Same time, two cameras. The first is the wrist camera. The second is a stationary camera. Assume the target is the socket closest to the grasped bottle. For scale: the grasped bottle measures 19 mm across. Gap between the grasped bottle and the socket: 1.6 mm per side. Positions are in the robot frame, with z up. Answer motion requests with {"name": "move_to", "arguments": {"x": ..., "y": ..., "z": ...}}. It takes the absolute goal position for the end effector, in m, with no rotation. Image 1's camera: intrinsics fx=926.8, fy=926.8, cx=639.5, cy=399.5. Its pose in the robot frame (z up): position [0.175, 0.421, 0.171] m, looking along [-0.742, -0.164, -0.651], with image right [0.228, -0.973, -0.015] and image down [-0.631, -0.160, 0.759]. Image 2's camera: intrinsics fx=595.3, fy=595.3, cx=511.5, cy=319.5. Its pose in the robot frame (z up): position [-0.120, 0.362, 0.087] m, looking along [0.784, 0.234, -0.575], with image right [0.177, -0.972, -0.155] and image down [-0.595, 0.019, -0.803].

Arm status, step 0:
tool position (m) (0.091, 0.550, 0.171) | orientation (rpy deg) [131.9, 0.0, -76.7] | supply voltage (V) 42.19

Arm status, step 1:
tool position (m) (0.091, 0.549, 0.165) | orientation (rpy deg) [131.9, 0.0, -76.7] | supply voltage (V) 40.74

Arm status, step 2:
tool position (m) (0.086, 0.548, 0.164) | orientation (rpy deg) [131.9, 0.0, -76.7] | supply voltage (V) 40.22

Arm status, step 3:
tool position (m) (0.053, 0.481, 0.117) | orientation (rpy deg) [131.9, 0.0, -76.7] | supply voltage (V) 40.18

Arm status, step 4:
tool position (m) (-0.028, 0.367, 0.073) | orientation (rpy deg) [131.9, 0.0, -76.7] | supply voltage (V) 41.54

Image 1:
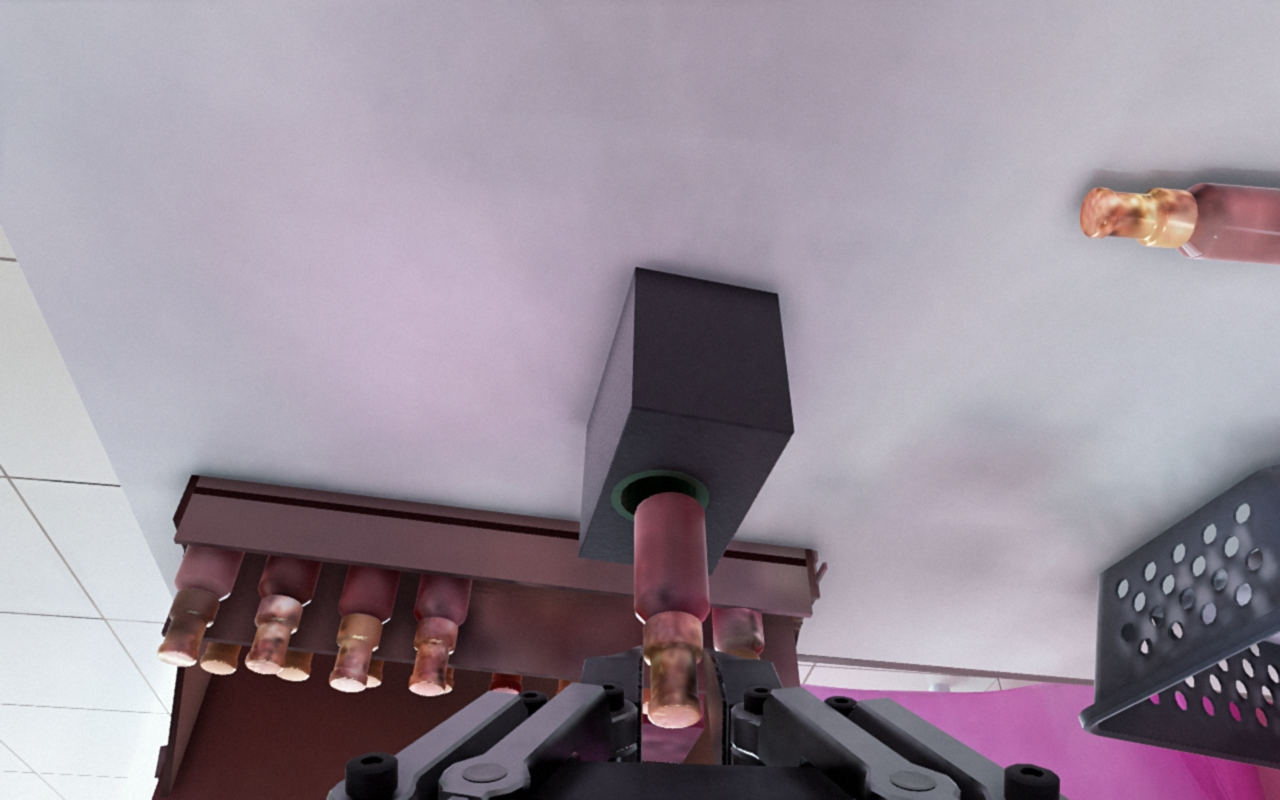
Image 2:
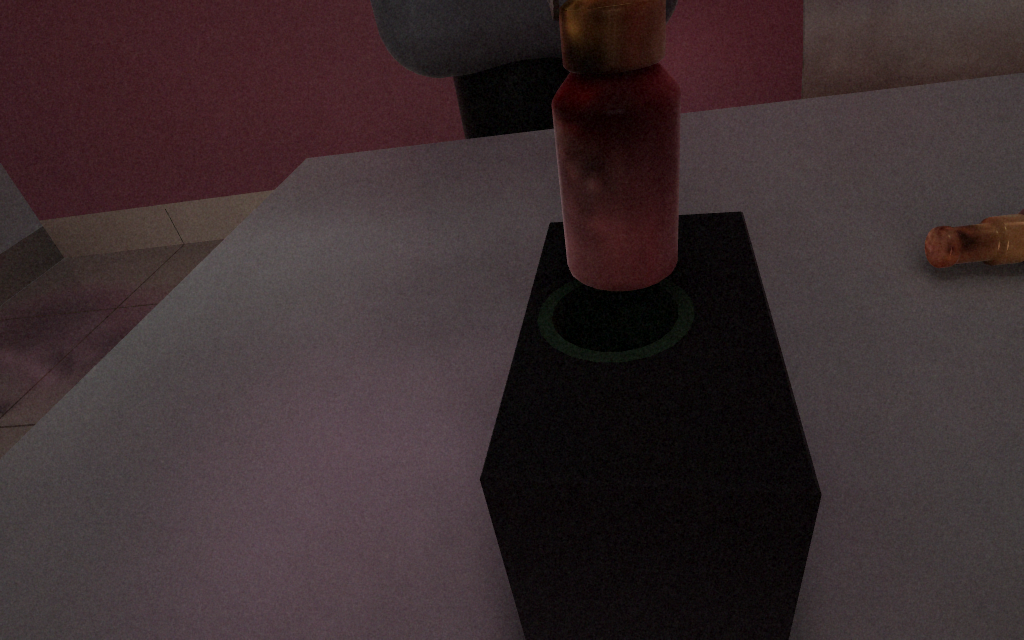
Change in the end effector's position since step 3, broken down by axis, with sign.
(-0.081, -0.114, -0.044)

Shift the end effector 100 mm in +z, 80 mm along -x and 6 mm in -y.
{"name": "move_to", "arguments": {"x": -0.108, "y": 0.361, "z": 0.173}}

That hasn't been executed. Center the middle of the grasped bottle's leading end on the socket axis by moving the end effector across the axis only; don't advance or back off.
{"name": "move_to", "arguments": {"x": -0.032, "y": 0.369, "z": 0.073}}
